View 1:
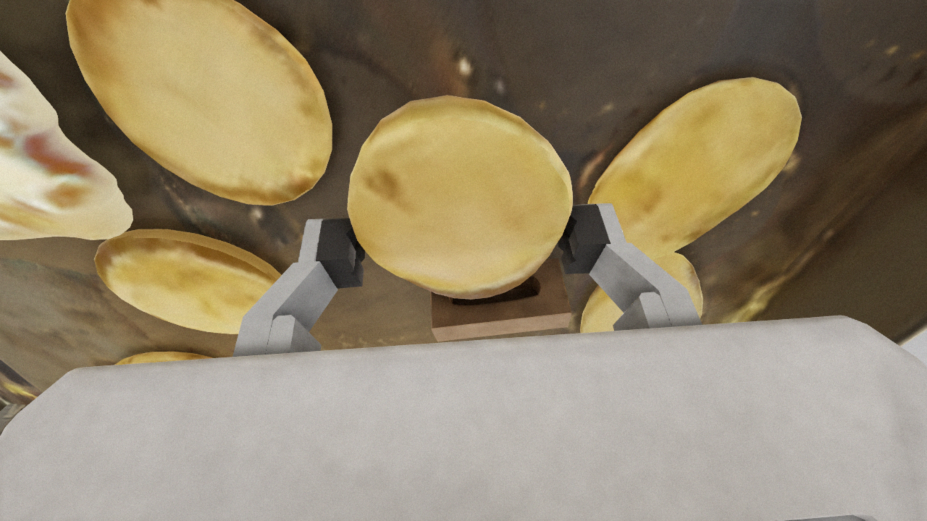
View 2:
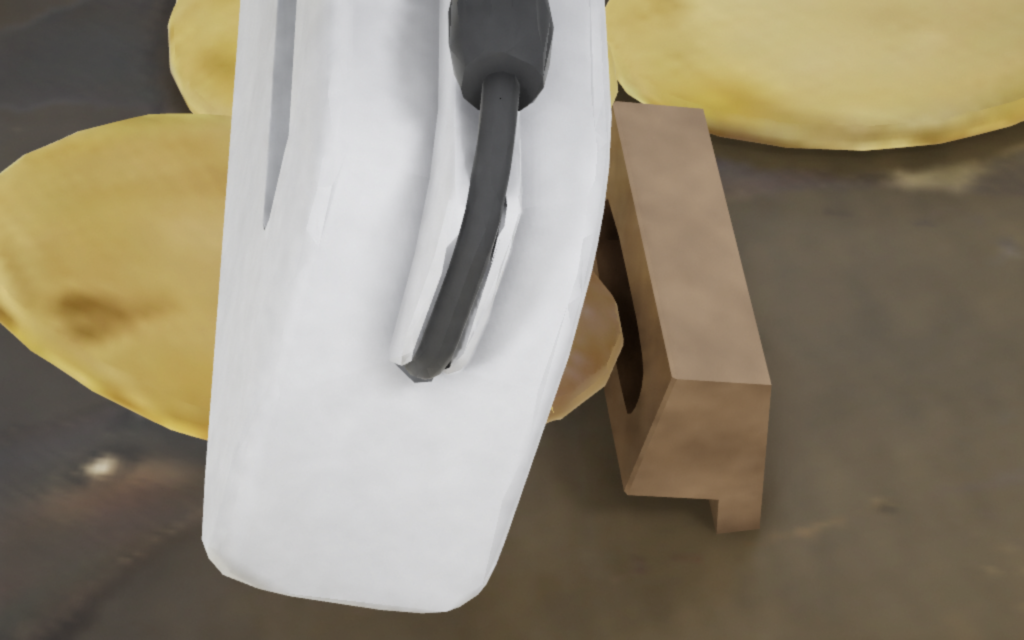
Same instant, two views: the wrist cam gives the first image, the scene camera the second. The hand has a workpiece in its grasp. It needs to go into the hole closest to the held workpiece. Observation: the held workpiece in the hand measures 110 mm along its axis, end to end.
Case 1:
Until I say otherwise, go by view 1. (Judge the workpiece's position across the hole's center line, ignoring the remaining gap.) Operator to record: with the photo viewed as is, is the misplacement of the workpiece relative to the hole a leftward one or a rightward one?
Leftward

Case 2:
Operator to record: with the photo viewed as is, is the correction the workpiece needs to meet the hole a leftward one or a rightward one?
Rightward

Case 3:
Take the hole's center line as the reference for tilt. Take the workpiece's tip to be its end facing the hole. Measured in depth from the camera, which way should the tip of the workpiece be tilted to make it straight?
Toward the camera
